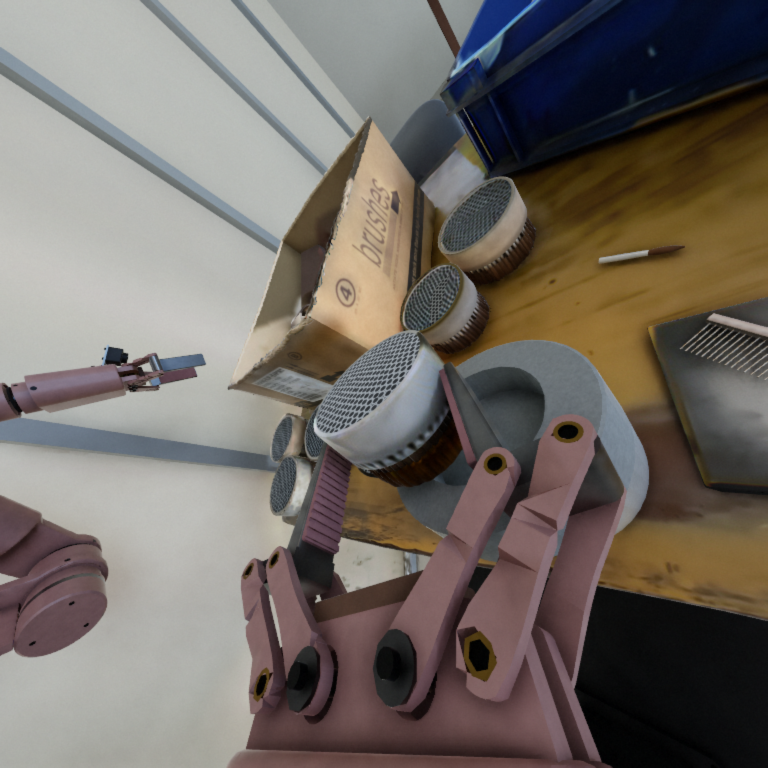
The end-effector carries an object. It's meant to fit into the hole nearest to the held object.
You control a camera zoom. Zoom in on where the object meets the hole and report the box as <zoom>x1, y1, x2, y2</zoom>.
<zoom>360, 300, 660, 600</zoom>
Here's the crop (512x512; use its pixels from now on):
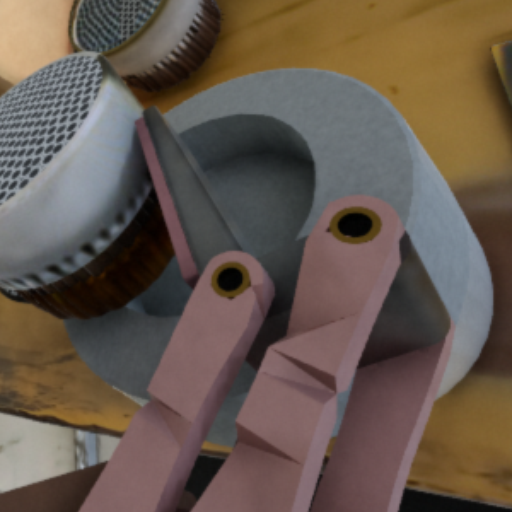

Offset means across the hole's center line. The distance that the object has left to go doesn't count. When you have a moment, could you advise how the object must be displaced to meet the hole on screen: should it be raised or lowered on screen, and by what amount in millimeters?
Raised, 29 mm

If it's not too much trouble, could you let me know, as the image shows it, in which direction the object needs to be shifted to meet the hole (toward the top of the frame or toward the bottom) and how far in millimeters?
Toward the top of the frame, 29 mm

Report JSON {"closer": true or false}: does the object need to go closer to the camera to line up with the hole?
{"closer": true}

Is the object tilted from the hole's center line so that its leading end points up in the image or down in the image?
Down

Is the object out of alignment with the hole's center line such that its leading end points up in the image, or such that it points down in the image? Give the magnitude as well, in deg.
5 deg down

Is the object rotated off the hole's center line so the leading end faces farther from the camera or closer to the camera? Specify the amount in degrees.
4 deg farther

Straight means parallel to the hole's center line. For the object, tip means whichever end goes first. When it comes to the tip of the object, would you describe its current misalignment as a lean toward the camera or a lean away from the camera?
Away

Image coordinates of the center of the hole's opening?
x=189, y=204

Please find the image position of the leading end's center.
x=102, y=230

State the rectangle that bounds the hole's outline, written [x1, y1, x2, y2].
[100, 114, 315, 317]

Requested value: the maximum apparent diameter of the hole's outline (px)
247

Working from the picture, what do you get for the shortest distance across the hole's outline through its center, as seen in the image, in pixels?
166

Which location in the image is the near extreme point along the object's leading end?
x=152, y=288

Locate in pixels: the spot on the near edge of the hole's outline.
x=278, y=264

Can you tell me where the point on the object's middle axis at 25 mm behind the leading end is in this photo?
x=63, y=191

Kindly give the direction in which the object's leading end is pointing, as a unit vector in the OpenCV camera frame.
[0.63, 0.67, 0.40]

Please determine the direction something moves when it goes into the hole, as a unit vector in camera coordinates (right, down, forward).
[0.71, 0.62, 0.34]

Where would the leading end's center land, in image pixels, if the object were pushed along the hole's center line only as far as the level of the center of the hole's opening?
x=110, y=237

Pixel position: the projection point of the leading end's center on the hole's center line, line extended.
x=180, y=195
